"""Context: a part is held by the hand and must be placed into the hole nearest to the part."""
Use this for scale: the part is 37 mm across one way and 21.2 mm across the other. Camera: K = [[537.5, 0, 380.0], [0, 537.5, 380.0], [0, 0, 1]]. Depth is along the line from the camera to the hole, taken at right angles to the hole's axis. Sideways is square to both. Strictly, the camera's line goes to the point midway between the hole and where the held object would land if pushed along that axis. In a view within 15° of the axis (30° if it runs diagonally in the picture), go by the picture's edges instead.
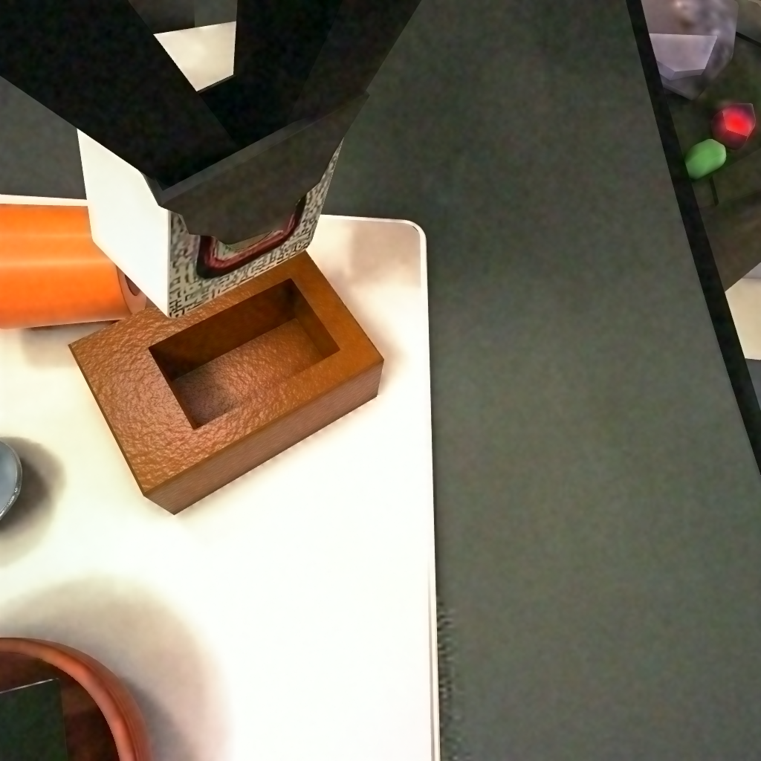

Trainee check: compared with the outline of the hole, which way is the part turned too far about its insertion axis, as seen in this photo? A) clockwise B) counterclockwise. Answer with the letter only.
B
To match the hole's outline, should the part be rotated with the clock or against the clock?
with
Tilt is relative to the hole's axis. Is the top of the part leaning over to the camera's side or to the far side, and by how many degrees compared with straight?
To the far side, 3 degrees.
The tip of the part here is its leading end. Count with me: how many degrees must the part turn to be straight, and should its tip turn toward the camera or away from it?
3 degrees, away from the camera.
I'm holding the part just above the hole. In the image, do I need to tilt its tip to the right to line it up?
Yes
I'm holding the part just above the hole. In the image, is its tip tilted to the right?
No
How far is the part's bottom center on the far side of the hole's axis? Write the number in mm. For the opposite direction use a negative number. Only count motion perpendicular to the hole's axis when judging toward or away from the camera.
3.8
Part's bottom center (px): (210, 248)
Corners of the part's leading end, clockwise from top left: (95, 248), (244, 188), (309, 249), (169, 323)
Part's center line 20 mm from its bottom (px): (219, 166)
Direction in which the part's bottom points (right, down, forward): [-0.32, 0.52, 0.79]
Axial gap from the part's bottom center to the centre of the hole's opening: 37.9 mm
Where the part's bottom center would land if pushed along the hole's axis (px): (240, 337)
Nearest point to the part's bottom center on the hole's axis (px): (217, 263)
